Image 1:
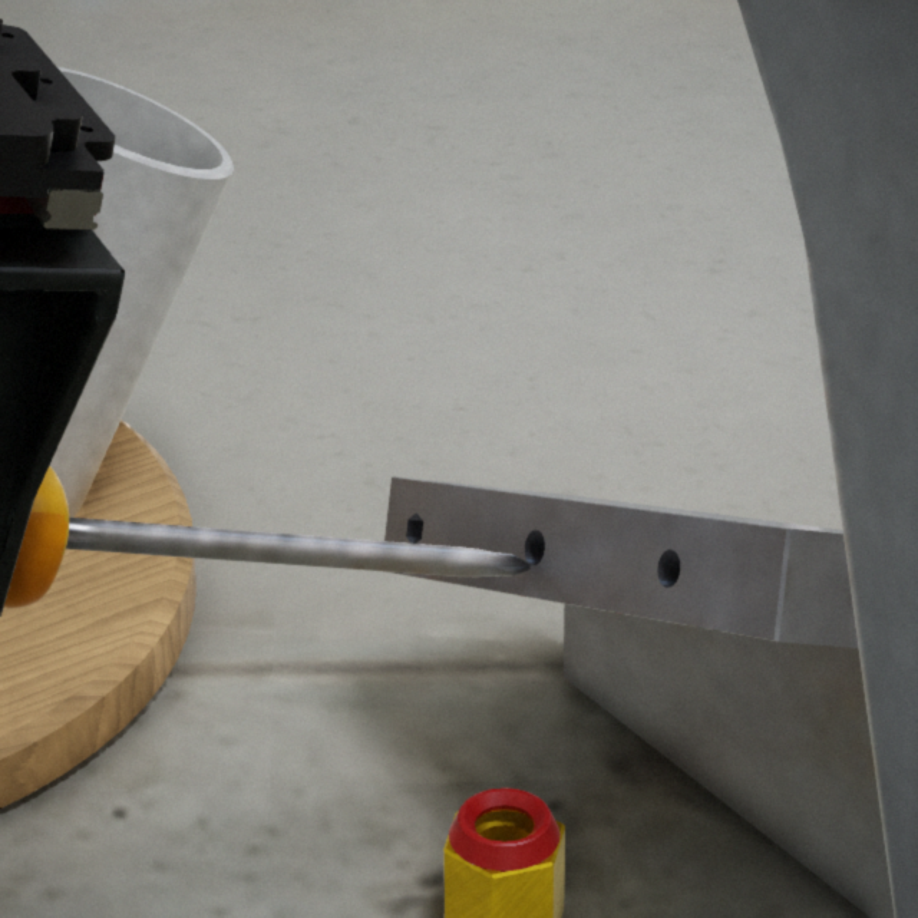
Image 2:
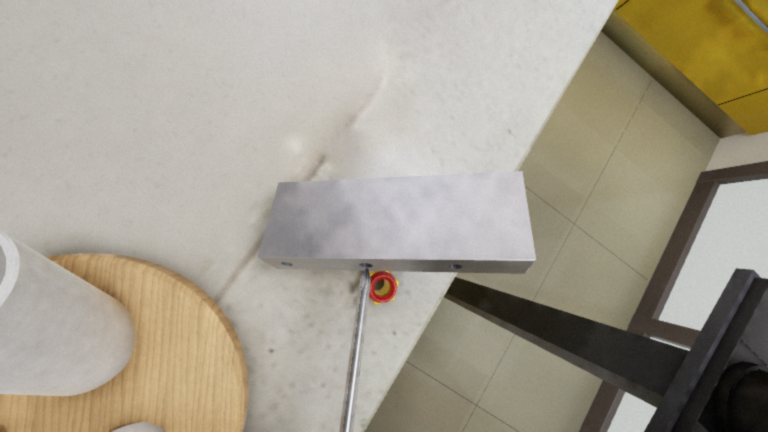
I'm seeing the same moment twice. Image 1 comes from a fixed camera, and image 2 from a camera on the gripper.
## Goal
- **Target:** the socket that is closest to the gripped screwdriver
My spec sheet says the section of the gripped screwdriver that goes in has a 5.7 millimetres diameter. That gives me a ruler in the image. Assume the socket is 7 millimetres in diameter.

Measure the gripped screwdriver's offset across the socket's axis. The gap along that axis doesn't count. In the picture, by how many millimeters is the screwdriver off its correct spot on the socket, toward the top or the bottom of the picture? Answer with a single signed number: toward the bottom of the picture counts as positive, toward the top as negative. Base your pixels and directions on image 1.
+3.8 mm
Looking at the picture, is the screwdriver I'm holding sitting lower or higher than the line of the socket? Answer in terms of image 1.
lower
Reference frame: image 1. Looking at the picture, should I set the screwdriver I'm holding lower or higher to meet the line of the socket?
higher
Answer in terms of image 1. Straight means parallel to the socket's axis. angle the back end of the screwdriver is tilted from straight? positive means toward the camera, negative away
-2°
